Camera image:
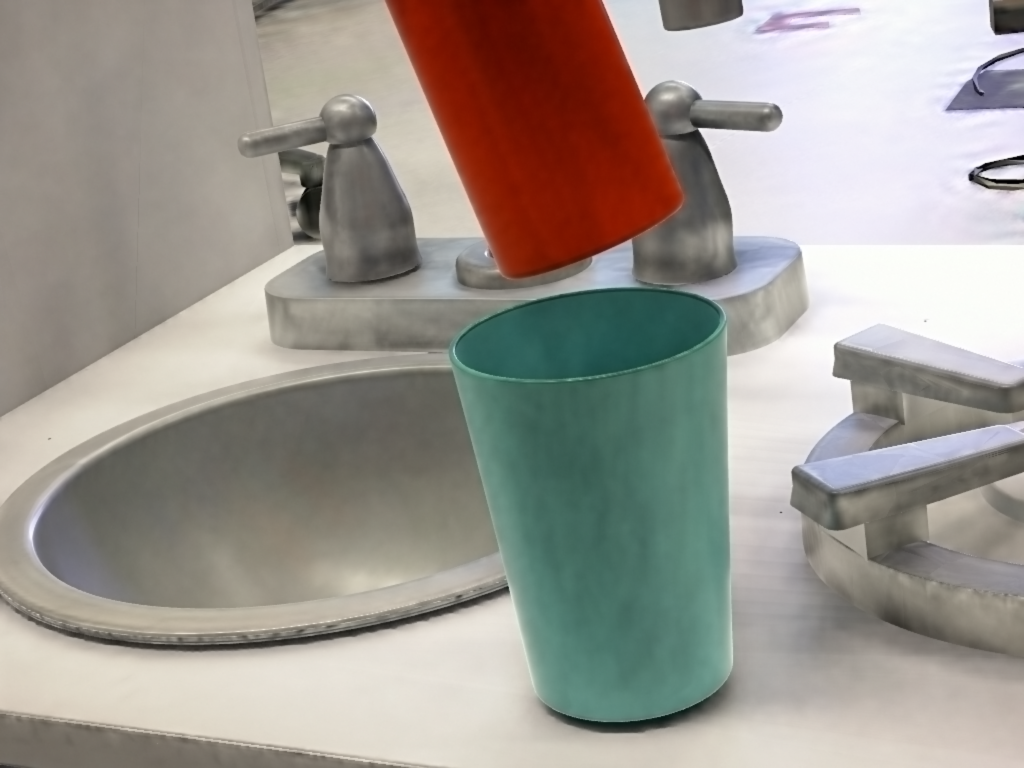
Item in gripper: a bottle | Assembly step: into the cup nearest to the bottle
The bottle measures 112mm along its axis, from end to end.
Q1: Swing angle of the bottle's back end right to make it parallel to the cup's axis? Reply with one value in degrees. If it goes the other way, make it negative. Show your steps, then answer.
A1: Leading end at (594, 240)
30 mm back along its center line: (527, 82)
If it were straight, that would be at (572, 73)
The difference has a component of 45.6 px left
At about 5.81 px/mm, that's 45.6 / 5.81 = 7.8 mm
Its back end leans asin(7.8 / 30) = 15° that way, so its leading end points right
=> 15
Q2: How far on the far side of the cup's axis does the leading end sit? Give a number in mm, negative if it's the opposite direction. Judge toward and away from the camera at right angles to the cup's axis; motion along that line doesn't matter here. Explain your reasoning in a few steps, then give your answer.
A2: Leading end at (594, 240), cup at (586, 331)
Gap along the axis ≈ 13.3 mm
Pushed straight in, it lands at (603, 311)
Its miss has a component of 17.4 px away from the camera
Scale that way ≈ 1.76 px/mm
Offset = 17.4 / 1.76 = 9.9 mm
=> 9.9
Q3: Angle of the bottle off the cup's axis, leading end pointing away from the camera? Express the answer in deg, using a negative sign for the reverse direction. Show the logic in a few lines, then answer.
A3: If it were straight, the bottle would be seen about 74° from end-on
It's seen about 82° from end-on
Its back end leans 82 - 74 = 8° away from the camera, so its leading end points towards the camera
=> -8
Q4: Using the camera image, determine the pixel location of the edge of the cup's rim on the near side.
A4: (591, 376)
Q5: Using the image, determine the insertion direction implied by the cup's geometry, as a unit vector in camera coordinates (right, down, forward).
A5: [0.14, 0.93, 0.33]
